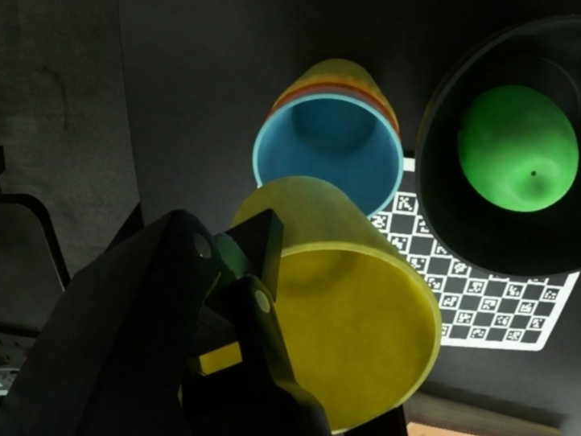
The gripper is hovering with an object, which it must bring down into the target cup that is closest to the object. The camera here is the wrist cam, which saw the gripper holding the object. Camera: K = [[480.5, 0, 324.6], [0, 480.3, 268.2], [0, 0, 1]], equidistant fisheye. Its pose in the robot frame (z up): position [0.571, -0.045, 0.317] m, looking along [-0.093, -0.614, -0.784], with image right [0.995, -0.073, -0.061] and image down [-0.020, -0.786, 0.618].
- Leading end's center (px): x=296, y=236
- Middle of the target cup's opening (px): x=327, y=166
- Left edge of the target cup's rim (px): x=257, y=154
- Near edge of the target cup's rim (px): x=339, y=99
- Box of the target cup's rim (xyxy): [256, 98, 398, 224]
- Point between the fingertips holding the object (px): x=317, y=308
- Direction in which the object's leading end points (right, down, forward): [-0.14, -0.51, 0.85]
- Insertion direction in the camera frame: [0.06, -0.62, 0.78]
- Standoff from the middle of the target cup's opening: 48 mm
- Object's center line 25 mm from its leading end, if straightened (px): x=289, y=271
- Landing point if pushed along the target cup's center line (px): x=306, y=185

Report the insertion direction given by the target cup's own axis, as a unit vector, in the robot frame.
[0.00, 0.00, -1.00]

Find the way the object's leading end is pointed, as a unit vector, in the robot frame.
[-0.21, -0.11, -0.97]

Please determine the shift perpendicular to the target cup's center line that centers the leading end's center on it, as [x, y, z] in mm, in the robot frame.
[12.0, 10.7, 0.0]

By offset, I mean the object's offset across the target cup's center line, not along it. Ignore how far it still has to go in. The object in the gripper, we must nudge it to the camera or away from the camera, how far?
To the camera, 13 mm.

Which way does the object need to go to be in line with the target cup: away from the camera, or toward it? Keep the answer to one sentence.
It needs to go toward the camera.

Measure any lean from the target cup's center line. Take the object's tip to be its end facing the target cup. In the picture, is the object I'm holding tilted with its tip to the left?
Yes

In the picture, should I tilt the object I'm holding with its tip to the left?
No

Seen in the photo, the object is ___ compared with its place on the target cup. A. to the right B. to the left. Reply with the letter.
B

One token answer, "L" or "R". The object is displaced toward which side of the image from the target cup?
L

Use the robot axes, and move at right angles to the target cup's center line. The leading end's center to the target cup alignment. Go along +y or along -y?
+y

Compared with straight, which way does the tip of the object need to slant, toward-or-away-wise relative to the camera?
Toward the camera
